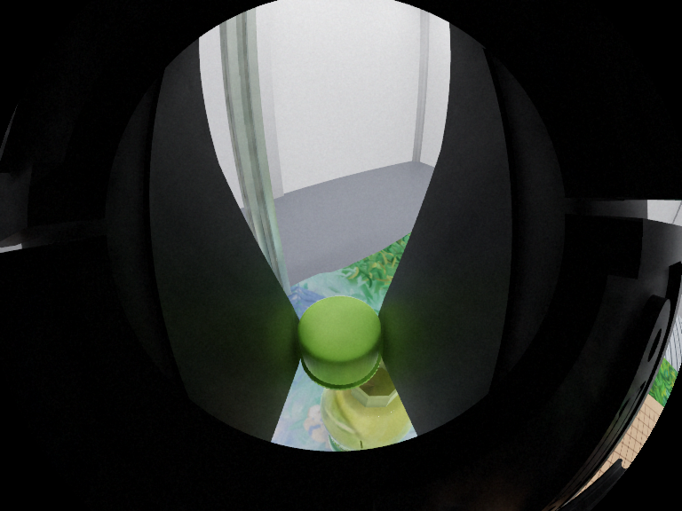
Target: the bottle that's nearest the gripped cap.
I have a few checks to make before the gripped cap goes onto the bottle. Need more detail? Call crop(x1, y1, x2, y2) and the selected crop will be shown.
crop(260, 250, 480, 470)
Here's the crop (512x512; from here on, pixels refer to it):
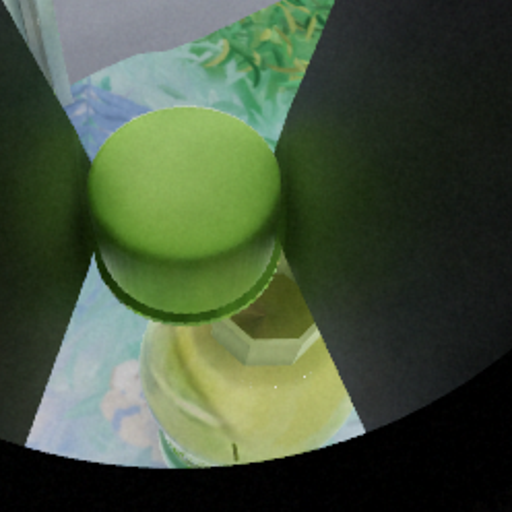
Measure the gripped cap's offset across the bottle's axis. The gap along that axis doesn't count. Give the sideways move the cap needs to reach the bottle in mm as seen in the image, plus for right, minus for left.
+17.6 mm
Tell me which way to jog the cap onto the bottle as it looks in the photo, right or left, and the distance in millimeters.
Right, 17.6 millimeters
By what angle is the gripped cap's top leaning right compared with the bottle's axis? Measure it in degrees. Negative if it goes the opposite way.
-1
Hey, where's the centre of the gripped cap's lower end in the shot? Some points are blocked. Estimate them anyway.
(187, 240)
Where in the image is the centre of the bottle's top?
(274, 290)
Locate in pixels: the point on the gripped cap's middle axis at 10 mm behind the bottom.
(185, 209)
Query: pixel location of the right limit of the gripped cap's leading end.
(282, 249)
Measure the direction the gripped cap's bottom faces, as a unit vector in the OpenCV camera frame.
[0.03, 0.79, 0.61]
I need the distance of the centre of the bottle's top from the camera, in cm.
12.4 cm
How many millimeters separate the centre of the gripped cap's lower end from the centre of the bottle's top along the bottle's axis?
22.7 mm
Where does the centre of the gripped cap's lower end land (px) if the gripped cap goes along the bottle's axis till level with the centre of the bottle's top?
(188, 290)
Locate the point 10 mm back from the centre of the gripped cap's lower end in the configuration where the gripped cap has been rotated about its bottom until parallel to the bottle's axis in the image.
(186, 210)
